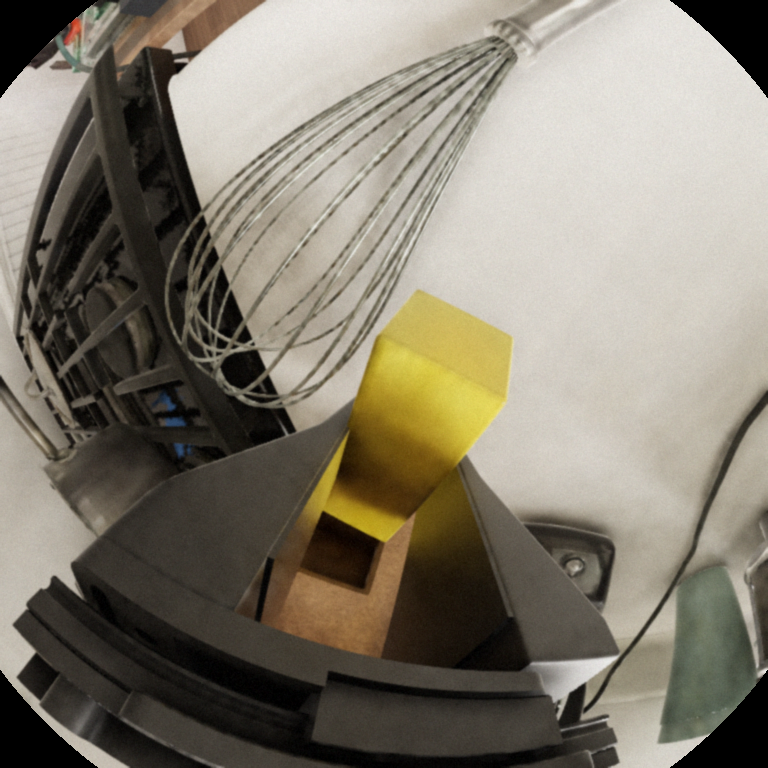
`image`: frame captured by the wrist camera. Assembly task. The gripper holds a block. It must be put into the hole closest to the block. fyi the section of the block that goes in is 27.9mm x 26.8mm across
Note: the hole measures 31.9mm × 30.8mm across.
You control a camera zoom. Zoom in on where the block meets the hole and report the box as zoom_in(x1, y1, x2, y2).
zoom_in(210, 250, 640, 680)
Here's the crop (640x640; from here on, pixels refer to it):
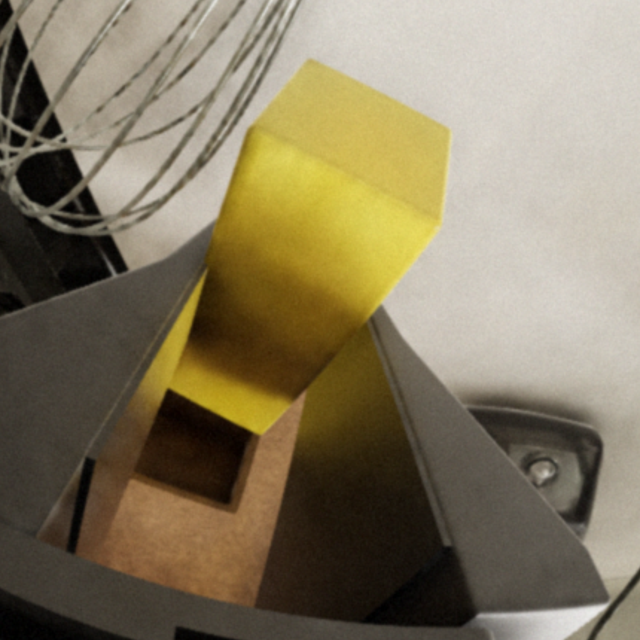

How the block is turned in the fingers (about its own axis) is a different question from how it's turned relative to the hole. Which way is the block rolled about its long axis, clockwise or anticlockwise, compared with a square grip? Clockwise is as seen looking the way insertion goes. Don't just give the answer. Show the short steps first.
Across its leading end, its midline runs from [186, 347] to [279, 395]
Square in the fingers, that would run from [182, 354] to [282, 388]
So it's rolled about 10° clockwise
Answer: Clockwise

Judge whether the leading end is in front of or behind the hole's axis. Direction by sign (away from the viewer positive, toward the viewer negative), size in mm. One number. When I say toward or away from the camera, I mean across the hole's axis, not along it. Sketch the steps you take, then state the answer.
Leading end at [232, 372], hole at [192, 441]
Gap along the axis ≈ 22.3 mm
Pushed straight in, it lands at [222, 411]
Its miss has a component of 36.2 px away from the viewer
Scale that way ≈ 2.95 px/mm
Offset = 36.2 / 2.95 = 12.3 mm
Answer: 12.3

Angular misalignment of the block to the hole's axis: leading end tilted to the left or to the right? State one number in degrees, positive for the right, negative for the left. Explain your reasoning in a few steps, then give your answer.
Leading end at [232, 372]
50 mm back along its center line: [296, 260]
If it were straight, that would be at [270, 231]
The difference has a component of 31.1 px to the right
At about 5.27 px/mm, that's 31.1 / 5.27 = 5.9 mm
Its rear end leans asin(5.9 / 50) = 7° that way, so its leading end points to the left
Answer: -7

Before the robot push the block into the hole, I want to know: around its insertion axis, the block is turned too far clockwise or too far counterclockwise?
Too far clockwise

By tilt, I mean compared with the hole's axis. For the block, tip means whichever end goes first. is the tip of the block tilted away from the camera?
yes

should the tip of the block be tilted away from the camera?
no
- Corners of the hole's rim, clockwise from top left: [159, 381], [258, 415], [230, 505], [119, 466]
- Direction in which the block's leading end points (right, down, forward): [-0.28, 0.68, 0.67]
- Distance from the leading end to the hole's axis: 14.0 mm
